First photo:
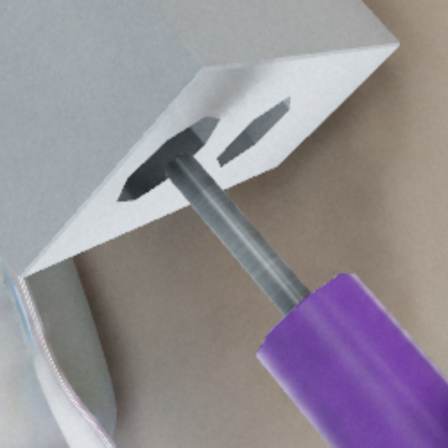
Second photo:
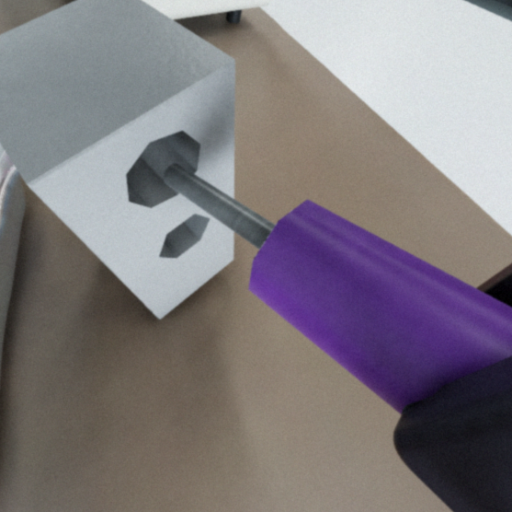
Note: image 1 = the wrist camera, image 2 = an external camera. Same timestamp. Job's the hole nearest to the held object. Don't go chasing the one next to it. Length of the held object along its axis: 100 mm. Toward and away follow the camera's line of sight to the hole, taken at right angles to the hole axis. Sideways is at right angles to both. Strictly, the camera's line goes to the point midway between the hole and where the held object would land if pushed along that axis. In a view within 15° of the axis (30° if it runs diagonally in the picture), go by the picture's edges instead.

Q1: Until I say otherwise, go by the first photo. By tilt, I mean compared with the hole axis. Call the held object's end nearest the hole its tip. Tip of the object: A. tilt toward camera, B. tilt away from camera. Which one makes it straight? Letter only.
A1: A

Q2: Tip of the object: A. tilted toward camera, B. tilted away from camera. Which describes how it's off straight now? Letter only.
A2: B

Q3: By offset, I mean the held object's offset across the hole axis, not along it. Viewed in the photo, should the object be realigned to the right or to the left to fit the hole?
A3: Left

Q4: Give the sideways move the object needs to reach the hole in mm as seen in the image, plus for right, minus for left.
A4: -0.8 mm
